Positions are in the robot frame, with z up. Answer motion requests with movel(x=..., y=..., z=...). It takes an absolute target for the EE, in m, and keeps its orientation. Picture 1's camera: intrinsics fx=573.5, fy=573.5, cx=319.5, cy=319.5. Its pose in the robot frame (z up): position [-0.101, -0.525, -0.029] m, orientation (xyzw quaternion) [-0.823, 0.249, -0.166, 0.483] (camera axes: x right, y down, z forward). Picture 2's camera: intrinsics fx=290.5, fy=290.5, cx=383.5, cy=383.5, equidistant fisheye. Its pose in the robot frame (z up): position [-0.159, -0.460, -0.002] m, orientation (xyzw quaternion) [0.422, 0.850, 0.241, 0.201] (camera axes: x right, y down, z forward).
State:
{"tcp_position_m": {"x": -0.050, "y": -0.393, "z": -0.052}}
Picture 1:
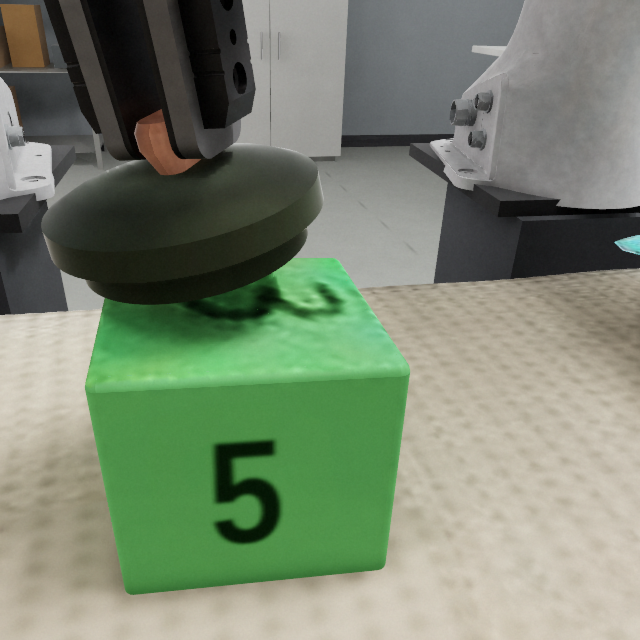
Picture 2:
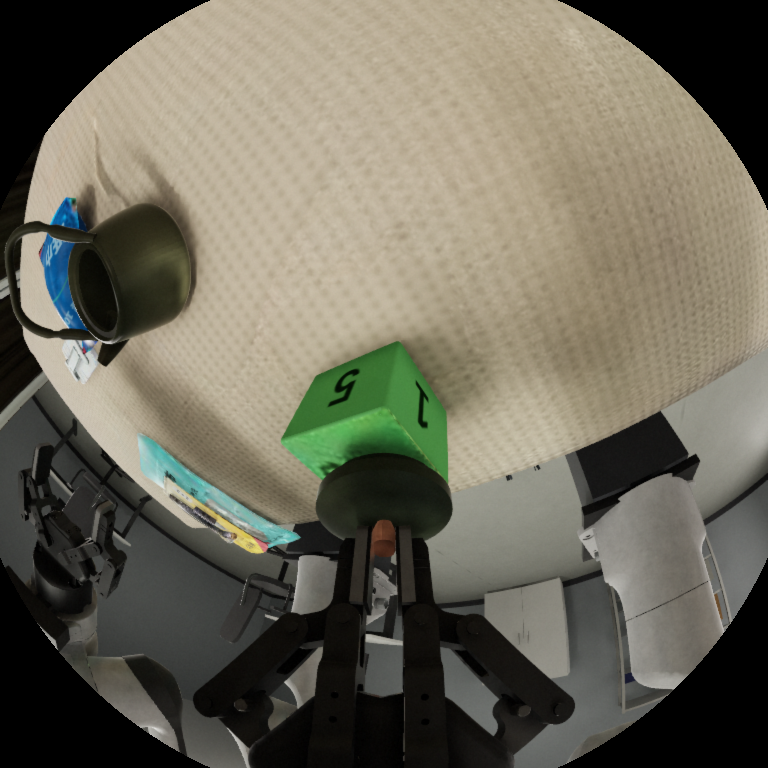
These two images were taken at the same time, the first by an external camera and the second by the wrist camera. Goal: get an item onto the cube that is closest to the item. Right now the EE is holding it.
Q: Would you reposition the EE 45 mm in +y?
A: movel(x=-0.050, y=-0.348, z=-0.052)
